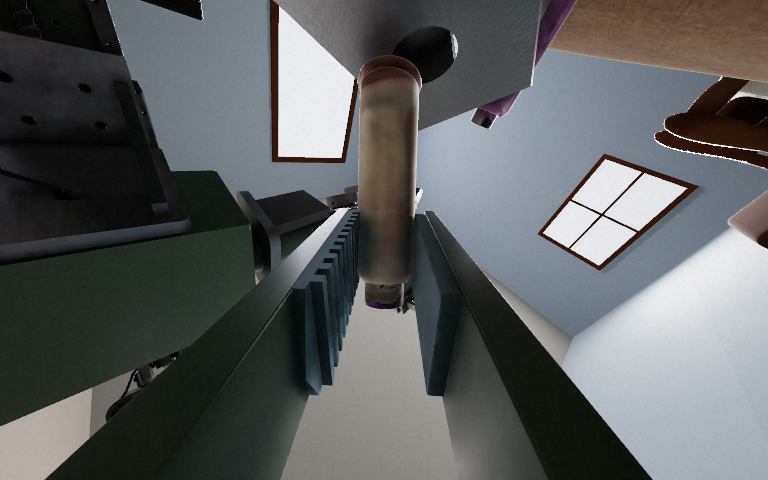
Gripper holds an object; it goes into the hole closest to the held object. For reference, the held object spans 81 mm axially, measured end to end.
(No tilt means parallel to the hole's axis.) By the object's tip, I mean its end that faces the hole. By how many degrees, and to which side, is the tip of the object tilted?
9° to the right
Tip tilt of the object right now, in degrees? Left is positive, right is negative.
-9°
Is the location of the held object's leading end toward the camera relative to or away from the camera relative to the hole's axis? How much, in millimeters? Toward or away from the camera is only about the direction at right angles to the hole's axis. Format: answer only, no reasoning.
toward, 4.6 mm
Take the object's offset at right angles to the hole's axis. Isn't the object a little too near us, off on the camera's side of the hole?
Yes
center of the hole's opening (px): [423, 60]
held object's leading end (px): [389, 81]
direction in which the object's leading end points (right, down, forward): [0.03, -1.00, 0.02]
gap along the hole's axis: 8.0 mm
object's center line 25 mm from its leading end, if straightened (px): [398, 148]
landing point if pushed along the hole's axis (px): [387, 60]
